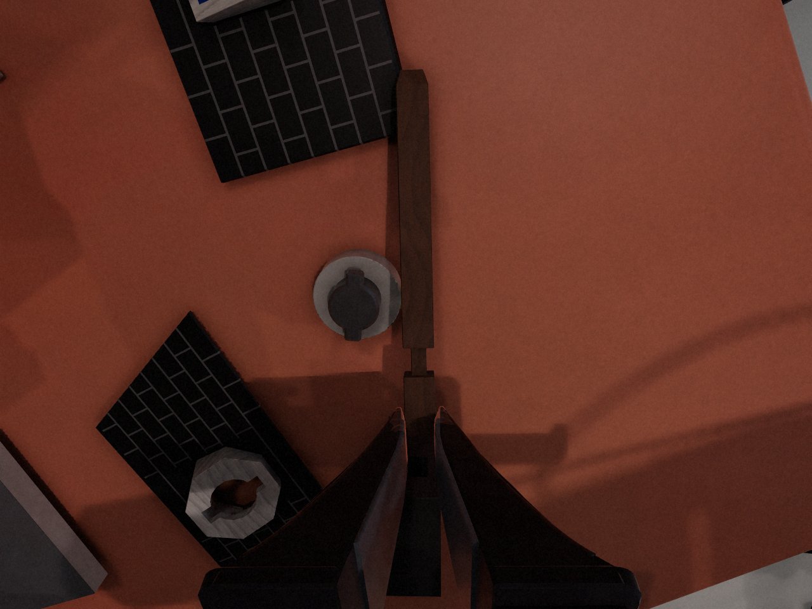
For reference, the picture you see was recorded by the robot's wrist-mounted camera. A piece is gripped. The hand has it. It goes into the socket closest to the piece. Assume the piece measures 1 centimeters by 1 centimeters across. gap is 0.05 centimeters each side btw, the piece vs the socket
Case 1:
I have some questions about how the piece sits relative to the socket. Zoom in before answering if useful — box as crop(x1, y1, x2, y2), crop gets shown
crop(280, 350, 520, 590)
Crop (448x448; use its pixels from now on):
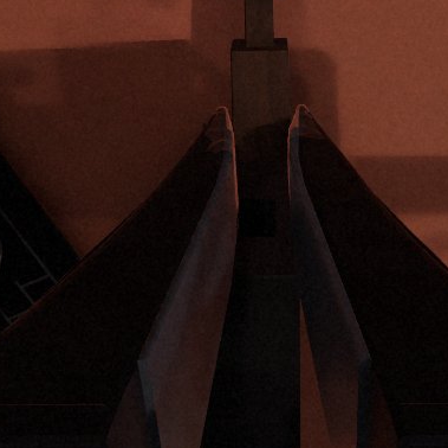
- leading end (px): [262, 153]
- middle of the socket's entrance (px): [247, 217]
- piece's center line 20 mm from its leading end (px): [259, 41]
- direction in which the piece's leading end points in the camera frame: [0.03, 1.00, 0.07]
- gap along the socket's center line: 21.6 mm
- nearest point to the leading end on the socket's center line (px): [244, 123]
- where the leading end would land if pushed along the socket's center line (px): [264, 250]
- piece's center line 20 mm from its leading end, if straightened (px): [260, 54]

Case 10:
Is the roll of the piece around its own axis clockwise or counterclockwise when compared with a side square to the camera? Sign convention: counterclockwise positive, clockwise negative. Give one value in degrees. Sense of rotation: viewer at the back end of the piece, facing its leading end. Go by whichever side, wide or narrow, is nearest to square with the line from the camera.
-1

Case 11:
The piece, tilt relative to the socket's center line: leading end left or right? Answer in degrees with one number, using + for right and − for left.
0

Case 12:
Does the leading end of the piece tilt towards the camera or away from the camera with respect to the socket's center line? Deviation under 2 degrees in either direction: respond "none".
towards

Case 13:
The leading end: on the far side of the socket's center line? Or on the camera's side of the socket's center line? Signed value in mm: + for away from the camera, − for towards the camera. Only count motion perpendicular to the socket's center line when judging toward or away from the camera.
-9.3

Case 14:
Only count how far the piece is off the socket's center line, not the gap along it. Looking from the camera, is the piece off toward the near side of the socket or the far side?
Near side

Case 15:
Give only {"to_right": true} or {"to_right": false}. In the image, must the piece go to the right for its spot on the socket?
{"to_right": false}
